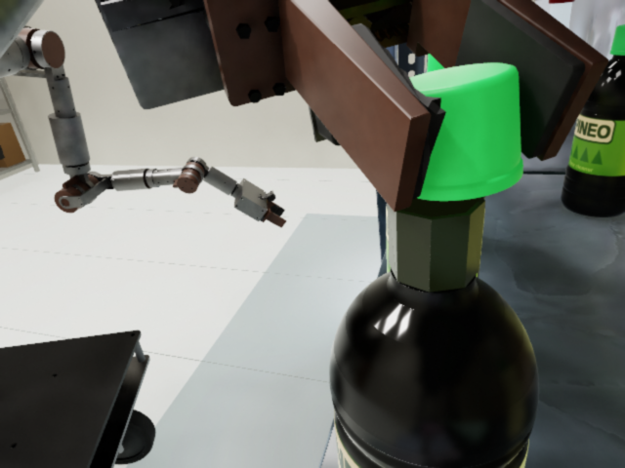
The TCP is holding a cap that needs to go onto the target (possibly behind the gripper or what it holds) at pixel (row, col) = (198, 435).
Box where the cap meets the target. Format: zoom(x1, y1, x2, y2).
zoom(340, 30, 610, 300)
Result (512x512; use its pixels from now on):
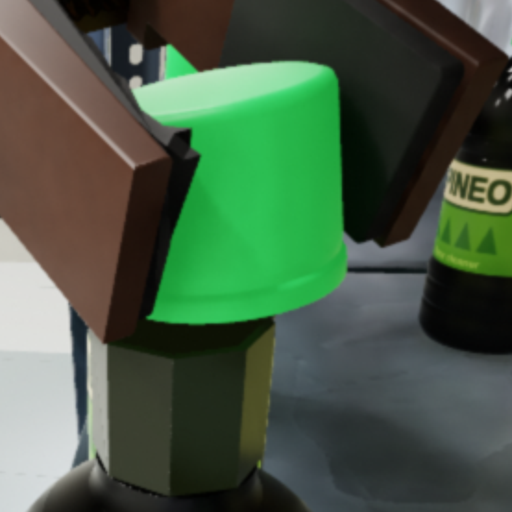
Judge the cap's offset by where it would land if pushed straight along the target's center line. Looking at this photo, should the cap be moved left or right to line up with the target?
It should be moved left.
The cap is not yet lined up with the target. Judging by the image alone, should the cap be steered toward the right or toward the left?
Toward the left
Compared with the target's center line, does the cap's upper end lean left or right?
left
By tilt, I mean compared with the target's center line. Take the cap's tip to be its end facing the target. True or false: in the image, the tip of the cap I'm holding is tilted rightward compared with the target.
True
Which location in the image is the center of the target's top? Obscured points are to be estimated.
(180, 319)
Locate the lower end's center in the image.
(222, 278)
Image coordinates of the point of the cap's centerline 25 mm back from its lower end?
(209, 87)
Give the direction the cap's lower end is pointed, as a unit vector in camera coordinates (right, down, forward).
[0.21, 0.88, 0.43]
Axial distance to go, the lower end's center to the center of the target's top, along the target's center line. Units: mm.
5.9 mm
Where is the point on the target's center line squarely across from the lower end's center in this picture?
(182, 280)
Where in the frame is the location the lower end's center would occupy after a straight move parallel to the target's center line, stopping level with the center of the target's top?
(220, 318)
